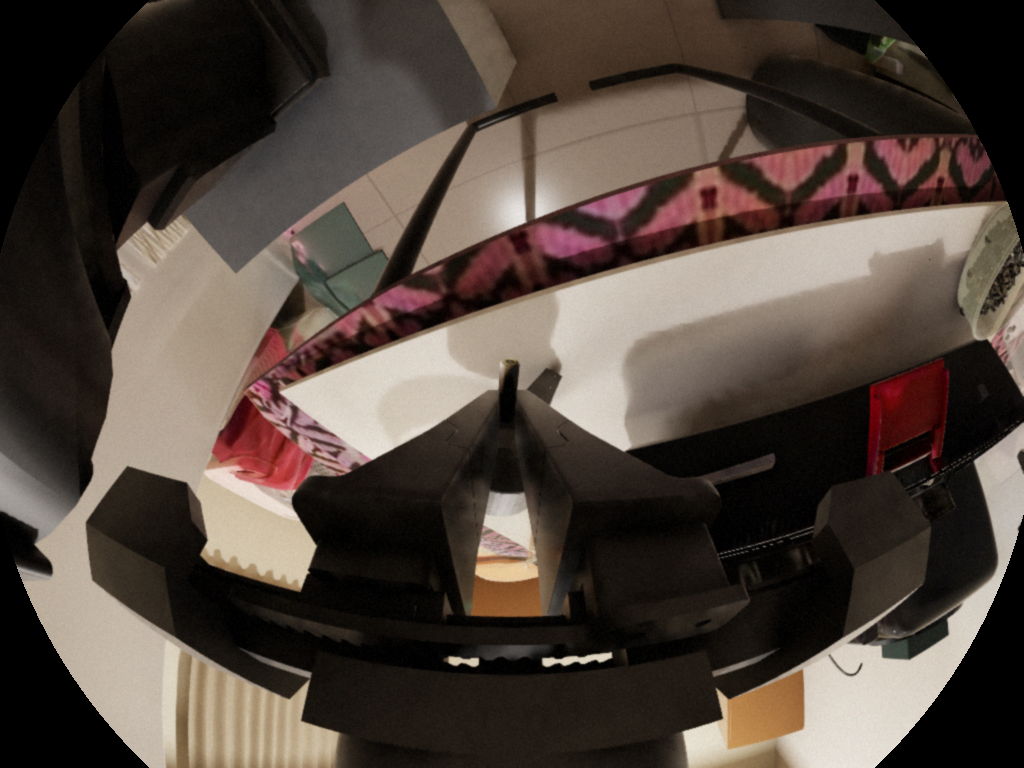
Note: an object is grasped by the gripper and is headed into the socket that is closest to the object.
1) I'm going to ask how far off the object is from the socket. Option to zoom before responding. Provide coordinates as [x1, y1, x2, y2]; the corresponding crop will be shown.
[460, 340, 600, 480]
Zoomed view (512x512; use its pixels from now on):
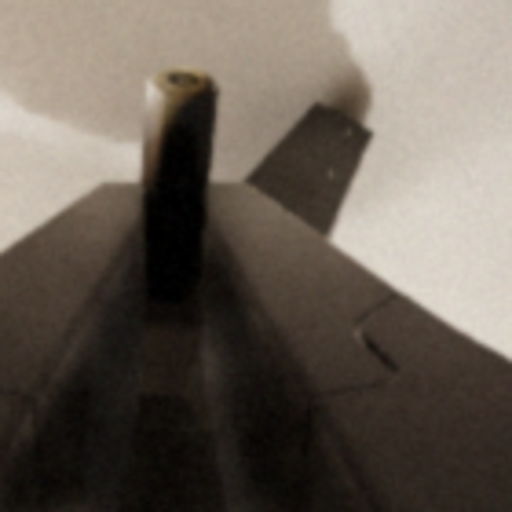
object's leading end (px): x=165, y=288
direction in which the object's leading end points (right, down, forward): [-0.08, 0.85, 0.51]
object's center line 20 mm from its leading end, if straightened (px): x=194, y=164
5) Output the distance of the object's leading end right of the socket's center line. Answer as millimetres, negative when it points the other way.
-3
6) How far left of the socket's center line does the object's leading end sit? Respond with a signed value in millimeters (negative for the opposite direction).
3
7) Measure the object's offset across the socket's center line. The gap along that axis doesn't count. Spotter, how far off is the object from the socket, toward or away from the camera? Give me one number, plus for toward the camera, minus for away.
-6 mm
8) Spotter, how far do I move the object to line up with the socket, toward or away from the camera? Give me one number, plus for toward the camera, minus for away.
+6 mm
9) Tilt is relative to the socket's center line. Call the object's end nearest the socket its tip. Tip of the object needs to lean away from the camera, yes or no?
Yes
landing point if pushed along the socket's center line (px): x=158, y=320
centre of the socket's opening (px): x=172, y=375
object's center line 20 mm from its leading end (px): x=180, y=110
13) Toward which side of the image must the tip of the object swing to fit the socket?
Left
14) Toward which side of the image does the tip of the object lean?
Right
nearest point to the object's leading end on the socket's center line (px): x=180, y=344
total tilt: 21°
